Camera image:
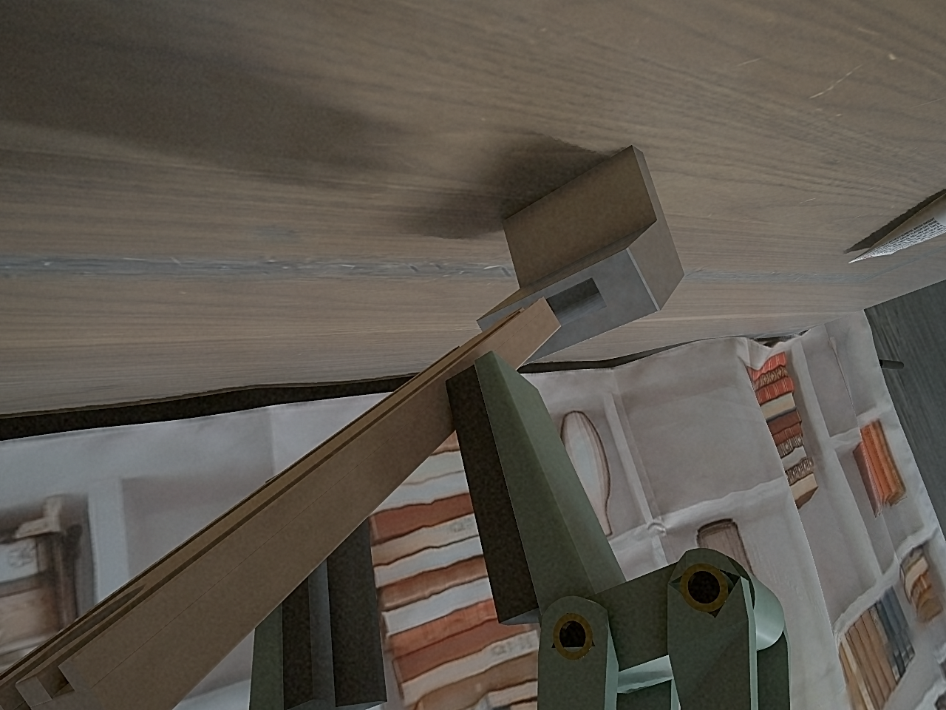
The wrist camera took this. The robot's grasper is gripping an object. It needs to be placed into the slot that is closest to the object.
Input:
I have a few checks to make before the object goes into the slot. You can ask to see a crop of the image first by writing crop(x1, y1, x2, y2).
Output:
crop(210, 230, 650, 670)
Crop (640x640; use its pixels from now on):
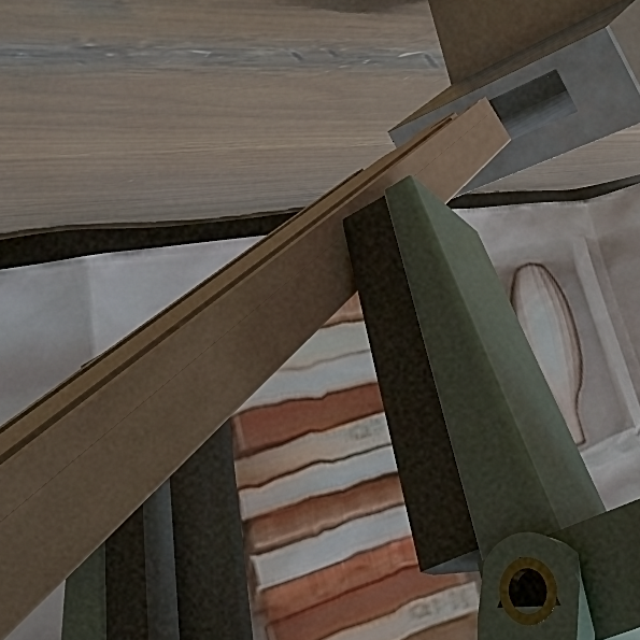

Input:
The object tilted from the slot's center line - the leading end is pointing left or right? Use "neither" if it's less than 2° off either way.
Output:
left

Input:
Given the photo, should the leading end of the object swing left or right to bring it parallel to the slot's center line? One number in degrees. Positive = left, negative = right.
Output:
-4

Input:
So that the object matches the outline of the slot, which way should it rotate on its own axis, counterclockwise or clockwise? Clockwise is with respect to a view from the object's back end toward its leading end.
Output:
clockwise

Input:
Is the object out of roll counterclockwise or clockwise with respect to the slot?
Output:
counterclockwise

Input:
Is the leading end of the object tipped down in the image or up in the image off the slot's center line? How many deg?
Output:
5° down

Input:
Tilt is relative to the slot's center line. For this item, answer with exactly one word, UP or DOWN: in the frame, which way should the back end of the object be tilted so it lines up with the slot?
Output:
DOWN

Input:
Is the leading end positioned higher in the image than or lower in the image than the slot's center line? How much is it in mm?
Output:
1.9 mm higher

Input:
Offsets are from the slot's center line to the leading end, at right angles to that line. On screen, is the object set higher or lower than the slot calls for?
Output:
higher
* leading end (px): [453, 136]
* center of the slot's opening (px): [500, 120]
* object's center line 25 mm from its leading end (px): [414, 169]
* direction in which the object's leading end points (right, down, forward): [0.41, -0.32, 0.86]
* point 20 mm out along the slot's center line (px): [470, 147]
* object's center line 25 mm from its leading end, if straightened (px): [407, 176]
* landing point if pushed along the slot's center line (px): [485, 110]
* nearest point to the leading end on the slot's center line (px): [470, 147]
